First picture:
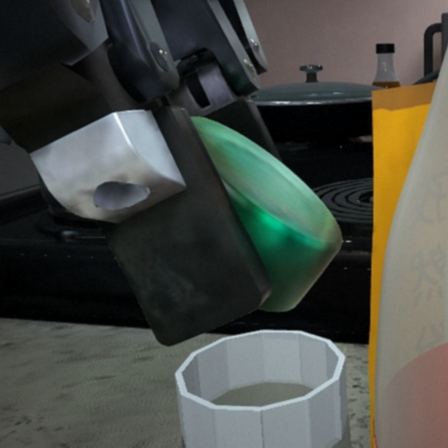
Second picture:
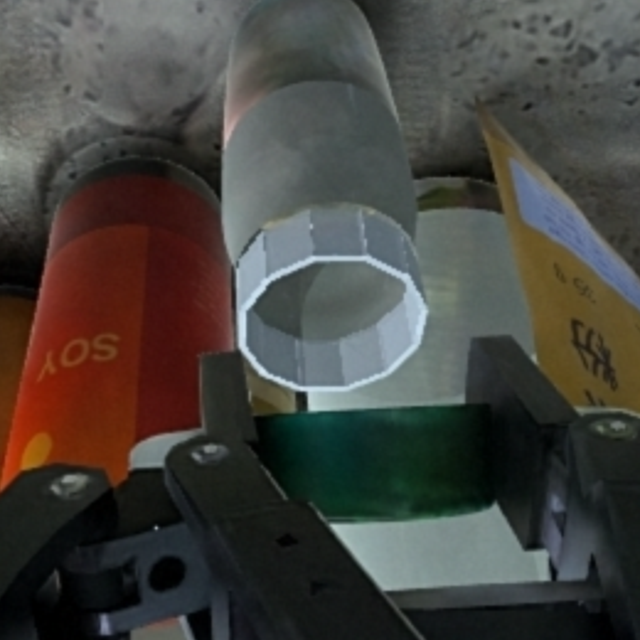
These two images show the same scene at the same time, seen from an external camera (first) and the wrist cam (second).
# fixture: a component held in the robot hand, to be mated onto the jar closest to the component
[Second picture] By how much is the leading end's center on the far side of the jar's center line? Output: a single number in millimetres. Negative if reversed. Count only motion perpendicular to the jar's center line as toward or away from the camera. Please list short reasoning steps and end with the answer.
The second picture: leading end at (362, 405), jar at (331, 328)
The first picture: leading end at (219, 242), jar at (261, 365)
Let g be the gap along the axis, d the offset away from the second picture's camera, and s the offset to the right in the second picture
s ≈ 3.8 mm
In the second picture it looks 13.6 mm out along the axis: 0.7 g + 0.72 d - 0.01 s = 13.6
In the first picture it looks -6.9 mm across the axis (right is positive): 0.99 d + 0.11 s = -6.9
Solving: g = 27.1 mm, d = -7.4 mm
So: -7.4
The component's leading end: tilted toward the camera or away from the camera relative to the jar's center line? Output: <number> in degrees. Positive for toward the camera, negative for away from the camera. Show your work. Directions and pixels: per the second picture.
If it were straight, the component would be seen about 49° from end-on
It's seen about 89° from end-on
Its tail end leans 89 - 49 = 40° away from the camera, so its leading end points toward the camera
So: 40
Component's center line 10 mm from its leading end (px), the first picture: (246, 207)
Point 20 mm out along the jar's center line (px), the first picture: (255, 278)
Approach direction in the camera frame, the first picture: [0.03, 0.97, 0.24]
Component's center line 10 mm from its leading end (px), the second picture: (365, 464)
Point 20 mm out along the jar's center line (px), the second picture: (339, 405)
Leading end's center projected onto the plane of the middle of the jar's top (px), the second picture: (347, 297)
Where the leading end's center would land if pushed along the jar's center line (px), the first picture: (229, 359)
